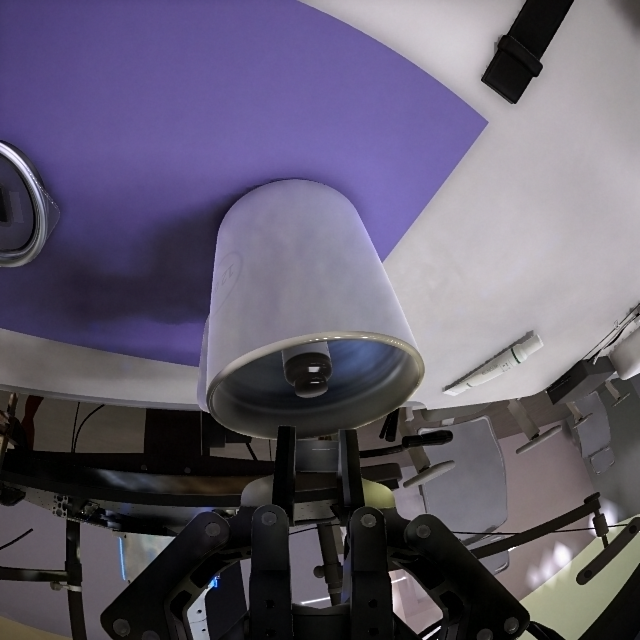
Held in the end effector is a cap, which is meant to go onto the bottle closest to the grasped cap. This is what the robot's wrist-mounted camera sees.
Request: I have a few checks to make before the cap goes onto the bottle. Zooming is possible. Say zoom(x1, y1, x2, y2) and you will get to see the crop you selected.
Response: zoom(260, 330, 420, 490)
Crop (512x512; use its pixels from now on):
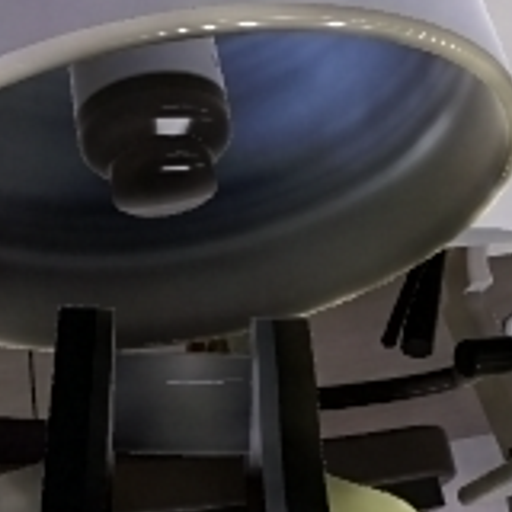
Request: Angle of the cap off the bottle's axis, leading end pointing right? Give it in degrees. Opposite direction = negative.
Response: 11
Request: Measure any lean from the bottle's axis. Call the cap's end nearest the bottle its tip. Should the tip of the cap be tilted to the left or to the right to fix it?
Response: The tip should be tilted to the left.
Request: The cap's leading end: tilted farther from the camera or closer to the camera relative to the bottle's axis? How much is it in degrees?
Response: closer, 14 deg
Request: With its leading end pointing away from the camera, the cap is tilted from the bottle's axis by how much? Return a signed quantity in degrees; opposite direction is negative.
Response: -14
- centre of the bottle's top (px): (165, 192)
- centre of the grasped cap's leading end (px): (183, 357)
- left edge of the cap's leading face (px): (106, 355)
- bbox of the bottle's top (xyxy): [112, 166, 217, 216]
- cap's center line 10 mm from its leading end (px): (182, 428)
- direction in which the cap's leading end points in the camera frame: [0.02, -0.90, 0.43]
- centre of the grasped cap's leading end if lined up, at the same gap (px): (194, 356)
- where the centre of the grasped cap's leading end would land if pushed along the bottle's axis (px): (155, 192)
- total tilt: 17 deg
